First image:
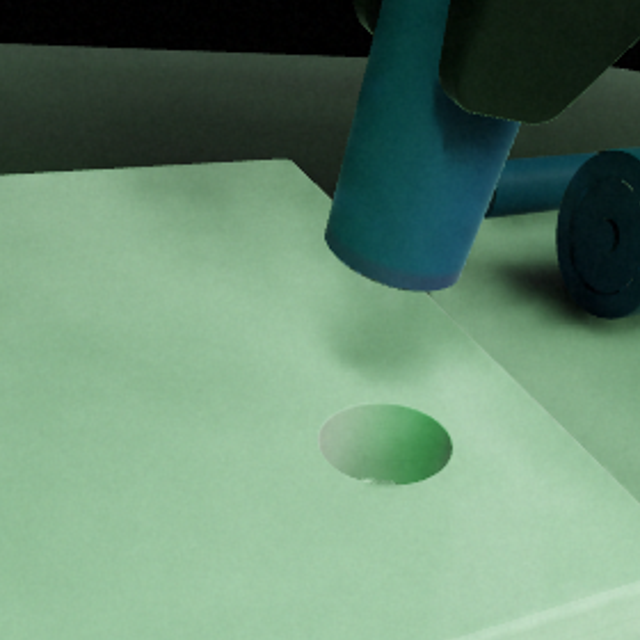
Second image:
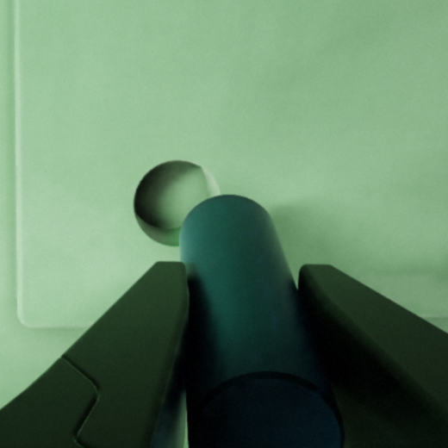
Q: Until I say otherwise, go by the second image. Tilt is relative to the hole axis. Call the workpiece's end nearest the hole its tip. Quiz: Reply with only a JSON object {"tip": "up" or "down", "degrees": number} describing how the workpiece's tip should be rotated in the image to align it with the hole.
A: {"tip": "down", "degrees": 10}
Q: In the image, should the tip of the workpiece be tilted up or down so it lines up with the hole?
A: down
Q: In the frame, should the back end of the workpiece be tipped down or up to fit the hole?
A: up
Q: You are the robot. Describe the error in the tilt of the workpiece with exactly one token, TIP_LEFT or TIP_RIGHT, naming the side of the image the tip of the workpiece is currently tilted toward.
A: TIP_RIGHT
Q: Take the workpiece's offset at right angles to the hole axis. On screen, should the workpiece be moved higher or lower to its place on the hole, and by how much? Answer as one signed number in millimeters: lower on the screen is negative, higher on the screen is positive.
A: +1.2 mm
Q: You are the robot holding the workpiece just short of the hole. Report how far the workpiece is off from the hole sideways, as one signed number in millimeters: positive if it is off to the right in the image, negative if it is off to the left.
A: +5.1 mm
